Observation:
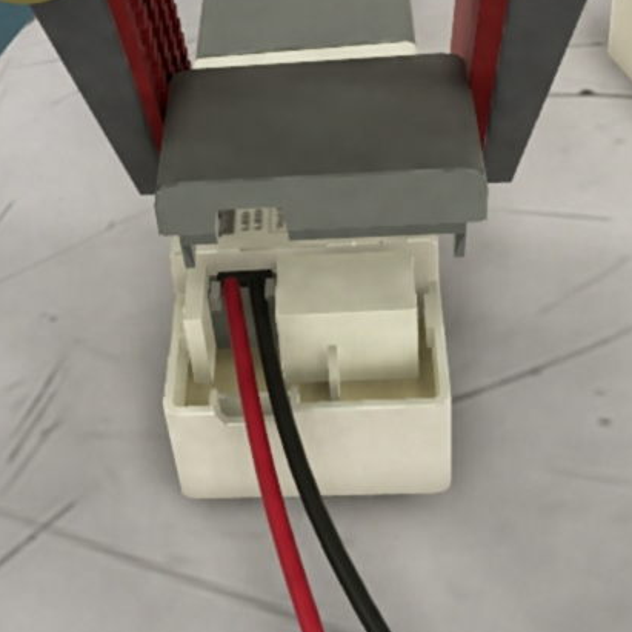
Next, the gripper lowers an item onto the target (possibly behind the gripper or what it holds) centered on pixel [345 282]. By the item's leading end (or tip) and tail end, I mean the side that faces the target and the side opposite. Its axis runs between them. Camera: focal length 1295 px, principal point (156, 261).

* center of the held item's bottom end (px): (322, 212)
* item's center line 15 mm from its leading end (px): (316, 122)
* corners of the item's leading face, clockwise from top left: (196, 169), (449, 156), (464, 261), (186, 272)
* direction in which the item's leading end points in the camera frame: [0.13, 0.74, 0.66]
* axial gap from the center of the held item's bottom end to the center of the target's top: 15.9 mm
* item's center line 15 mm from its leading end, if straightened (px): (314, 122)
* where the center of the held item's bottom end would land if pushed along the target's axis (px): (329, 297)

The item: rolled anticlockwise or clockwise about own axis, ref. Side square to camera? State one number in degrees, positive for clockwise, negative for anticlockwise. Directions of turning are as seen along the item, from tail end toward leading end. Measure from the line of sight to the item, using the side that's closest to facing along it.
2

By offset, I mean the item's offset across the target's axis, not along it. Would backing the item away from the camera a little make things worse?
No

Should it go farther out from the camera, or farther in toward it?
Farther out from the camera, 3.0 mm.

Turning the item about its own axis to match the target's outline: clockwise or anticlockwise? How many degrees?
0 deg

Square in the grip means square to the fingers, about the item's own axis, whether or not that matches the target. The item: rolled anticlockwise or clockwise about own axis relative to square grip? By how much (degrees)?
anticlockwise, 1 deg
